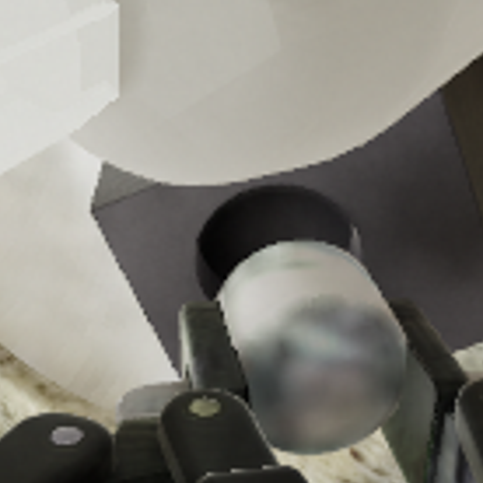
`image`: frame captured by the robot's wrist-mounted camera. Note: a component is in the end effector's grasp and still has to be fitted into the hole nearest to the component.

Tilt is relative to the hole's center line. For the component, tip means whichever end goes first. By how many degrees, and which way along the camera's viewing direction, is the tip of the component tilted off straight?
4° away from the camera
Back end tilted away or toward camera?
toward
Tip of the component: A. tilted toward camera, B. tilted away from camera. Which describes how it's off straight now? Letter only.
B
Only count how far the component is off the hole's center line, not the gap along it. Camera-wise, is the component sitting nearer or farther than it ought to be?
farther
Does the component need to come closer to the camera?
Yes.
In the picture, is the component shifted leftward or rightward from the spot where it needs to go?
It's shifted rightward.
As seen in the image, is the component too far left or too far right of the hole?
Too far right
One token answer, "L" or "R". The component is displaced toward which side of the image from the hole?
R
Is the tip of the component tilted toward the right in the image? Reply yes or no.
no
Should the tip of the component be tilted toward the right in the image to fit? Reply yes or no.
yes
